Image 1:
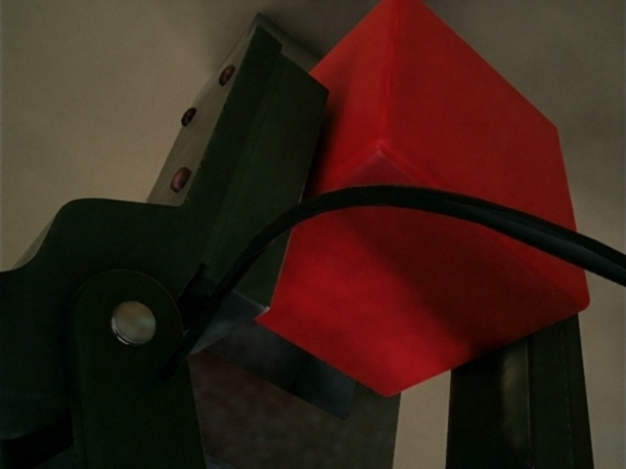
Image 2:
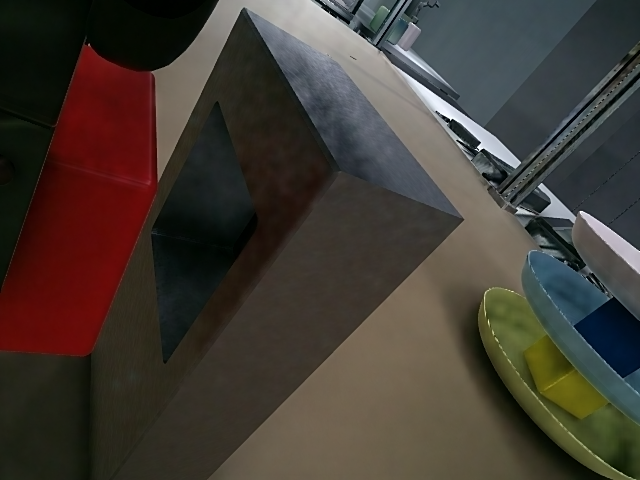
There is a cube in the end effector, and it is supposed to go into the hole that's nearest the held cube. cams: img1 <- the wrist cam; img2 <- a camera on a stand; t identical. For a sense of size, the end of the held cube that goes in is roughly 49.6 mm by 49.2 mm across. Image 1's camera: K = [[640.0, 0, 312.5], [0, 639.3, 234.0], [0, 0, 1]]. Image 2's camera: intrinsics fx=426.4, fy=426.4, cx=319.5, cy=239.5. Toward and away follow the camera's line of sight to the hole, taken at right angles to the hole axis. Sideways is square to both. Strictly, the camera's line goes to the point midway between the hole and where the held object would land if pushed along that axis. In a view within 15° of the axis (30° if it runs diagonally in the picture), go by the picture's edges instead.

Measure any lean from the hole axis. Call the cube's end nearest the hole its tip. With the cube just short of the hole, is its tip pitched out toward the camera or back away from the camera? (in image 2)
Out toward the camera
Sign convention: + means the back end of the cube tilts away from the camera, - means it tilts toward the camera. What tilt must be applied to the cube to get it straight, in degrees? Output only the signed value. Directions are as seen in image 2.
-4.7
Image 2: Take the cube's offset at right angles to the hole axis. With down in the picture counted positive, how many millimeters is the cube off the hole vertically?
-1.0 mm
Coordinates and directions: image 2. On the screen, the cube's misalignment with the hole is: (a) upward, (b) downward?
(a) upward
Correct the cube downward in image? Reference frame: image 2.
Yes
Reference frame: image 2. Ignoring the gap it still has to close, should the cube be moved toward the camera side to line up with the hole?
No
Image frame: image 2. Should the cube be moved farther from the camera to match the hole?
Yes
